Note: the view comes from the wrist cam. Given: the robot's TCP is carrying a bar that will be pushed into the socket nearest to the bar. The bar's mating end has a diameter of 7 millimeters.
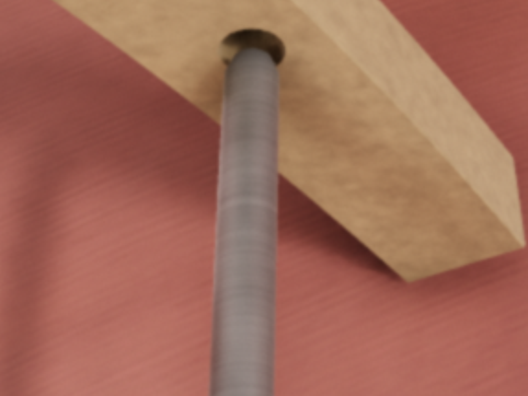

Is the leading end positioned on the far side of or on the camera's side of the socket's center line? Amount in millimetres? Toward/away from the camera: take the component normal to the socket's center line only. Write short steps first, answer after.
Leading end at (252, 60), socket at (251, 51)
Gap along the axis ≈ 0.1 mm
Pushed straight in, it lands at (252, 59)
Its miss has a component of 8.6 px away from the camera
Scale that way ≈ 5.18 px/mm
Offset = 8.6 / 5.18 = 1.7 mm
Answer: 1.7 mm to the far side

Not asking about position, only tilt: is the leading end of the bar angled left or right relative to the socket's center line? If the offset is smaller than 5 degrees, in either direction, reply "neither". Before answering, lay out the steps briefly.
Leading end at (252, 60)
30 mm back along its center line: (246, 243)
If it were straight, that would be at (252, 246)
The difference has a component of 6.0 px left
At about 8.81 px/mm, that's 6.0 / 8.81 = 0.7 mm
Its back end leans asin(0.7 / 30) = 1° that way, so its leading end points right
Answer: neither

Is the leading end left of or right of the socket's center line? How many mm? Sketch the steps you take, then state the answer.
Leading end at (252, 60), socket at (251, 51)
Gap along the axis ≈ 0.1 mm
Pushed straight in, it lands at (252, 59)
Its miss has a component of 0.7 px right
Scale that way ≈ 7.91 px/mm
Offset = 0.7 / 7.91 = 0.1 mm
Answer: 0.1 mm right
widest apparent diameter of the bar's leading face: 47 px
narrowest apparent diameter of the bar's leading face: 31 px
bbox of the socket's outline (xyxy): [218, 28, 285, 73]
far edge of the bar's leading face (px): (252, 76)
